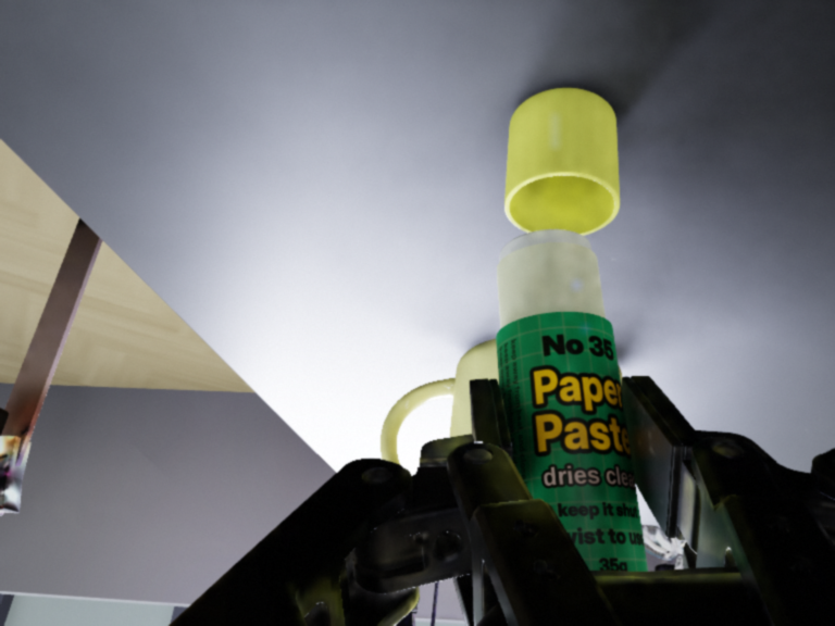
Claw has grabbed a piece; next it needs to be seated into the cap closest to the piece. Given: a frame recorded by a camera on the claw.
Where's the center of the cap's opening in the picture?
(561, 208)
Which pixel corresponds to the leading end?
(544, 250)
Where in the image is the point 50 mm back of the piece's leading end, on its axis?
(563, 430)
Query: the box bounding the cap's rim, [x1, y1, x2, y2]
[509, 175, 615, 236]
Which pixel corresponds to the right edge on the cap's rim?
(614, 207)
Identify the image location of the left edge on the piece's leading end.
(499, 255)
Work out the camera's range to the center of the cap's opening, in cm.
18.4 cm
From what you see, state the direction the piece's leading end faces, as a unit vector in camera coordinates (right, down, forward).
[-0.02, -0.92, 0.40]
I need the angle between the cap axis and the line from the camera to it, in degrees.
55°
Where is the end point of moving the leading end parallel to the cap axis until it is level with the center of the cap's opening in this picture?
(545, 223)
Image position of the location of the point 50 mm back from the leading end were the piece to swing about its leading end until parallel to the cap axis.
(540, 427)
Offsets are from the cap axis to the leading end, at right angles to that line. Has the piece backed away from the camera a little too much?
Yes
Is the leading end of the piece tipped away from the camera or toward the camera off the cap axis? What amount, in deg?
Toward, 4°
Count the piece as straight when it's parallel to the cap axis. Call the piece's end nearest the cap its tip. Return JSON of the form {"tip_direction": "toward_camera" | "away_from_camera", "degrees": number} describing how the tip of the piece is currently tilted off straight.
{"tip_direction": "toward_camera", "degrees": 4}
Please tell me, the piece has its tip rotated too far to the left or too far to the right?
Too far to the left.
